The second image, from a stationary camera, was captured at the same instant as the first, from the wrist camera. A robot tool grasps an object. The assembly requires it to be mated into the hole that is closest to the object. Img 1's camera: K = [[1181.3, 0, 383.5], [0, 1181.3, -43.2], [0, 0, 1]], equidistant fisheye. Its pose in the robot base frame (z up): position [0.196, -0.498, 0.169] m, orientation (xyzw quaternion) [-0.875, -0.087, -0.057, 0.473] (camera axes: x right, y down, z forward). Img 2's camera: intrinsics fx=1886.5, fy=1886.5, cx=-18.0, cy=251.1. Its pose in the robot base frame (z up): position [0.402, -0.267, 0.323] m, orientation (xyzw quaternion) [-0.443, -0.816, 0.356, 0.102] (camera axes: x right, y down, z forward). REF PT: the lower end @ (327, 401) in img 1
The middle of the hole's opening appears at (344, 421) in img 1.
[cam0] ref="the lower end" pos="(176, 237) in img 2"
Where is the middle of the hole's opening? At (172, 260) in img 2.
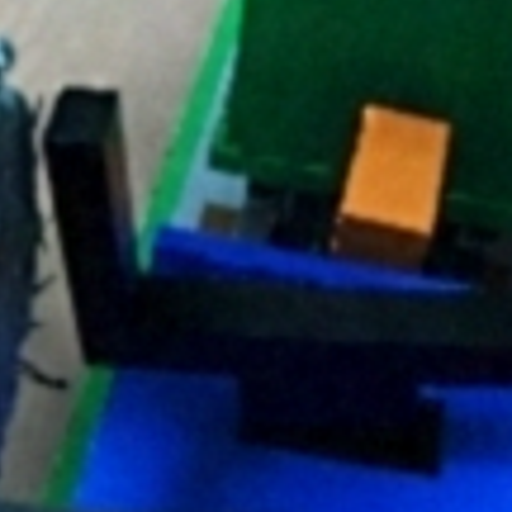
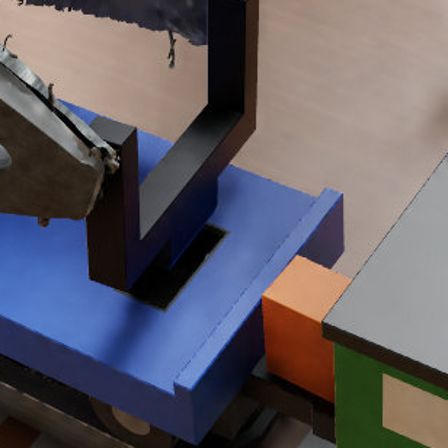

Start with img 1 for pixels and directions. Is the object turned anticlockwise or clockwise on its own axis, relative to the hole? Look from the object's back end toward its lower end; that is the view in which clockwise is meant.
anticlockwise

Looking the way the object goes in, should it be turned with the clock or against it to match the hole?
With it

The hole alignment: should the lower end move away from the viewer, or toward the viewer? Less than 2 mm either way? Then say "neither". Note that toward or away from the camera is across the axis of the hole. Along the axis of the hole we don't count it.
neither

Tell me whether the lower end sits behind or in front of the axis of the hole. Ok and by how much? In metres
0.0006 m in front

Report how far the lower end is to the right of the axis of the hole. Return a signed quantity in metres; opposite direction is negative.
-0.0025

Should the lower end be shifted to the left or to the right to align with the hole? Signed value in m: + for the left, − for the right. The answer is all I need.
-0.0025

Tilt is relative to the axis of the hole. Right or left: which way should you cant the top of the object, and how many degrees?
Right, 7 degrees

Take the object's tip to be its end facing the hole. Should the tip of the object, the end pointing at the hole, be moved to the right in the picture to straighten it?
No

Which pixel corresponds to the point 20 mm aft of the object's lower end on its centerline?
(332, 292)

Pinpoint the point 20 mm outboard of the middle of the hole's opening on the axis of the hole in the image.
(374, 320)

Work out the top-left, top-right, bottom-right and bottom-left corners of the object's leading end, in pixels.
(247, 372), (410, 380), (411, 430), (241, 422)

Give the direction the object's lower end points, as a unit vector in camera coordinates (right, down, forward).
[-0.06, 0.84, 0.55]

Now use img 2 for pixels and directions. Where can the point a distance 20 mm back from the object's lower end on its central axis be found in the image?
(175, 156)

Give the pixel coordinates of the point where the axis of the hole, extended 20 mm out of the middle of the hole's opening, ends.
(164, 188)

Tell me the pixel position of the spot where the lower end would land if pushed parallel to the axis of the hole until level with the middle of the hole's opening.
(177, 251)

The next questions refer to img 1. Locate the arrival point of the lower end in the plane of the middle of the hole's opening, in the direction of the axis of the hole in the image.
(322, 419)
